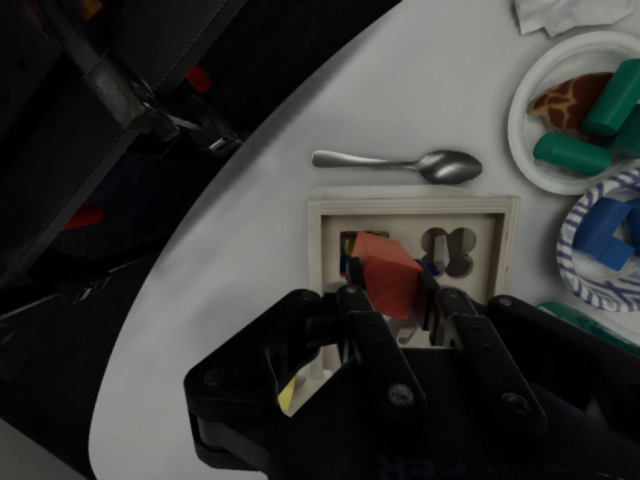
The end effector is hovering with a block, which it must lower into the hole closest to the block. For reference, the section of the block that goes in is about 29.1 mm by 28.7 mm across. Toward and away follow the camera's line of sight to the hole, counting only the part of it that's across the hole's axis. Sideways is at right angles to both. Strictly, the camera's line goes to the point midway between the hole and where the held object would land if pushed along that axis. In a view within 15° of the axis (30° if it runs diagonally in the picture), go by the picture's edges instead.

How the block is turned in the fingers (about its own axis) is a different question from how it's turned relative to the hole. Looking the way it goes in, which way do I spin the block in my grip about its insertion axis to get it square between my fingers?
Counterclockwise

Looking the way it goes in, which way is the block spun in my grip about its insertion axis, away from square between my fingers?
Clockwise

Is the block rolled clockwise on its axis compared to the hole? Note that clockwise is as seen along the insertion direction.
Yes

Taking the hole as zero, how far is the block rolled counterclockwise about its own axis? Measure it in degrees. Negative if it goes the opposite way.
-14
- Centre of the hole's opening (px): [363, 254]
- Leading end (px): [372, 255]
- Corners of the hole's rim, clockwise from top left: [339, 231], [388, 231], [386, 277], [339, 277]
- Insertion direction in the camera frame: [0.03, -0.23, 0.97]
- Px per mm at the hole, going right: 1.4
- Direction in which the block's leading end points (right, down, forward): [0.04, -0.24, 0.97]
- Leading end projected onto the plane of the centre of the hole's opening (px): [370, 251]
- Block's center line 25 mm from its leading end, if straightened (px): [378, 266]
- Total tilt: 1°
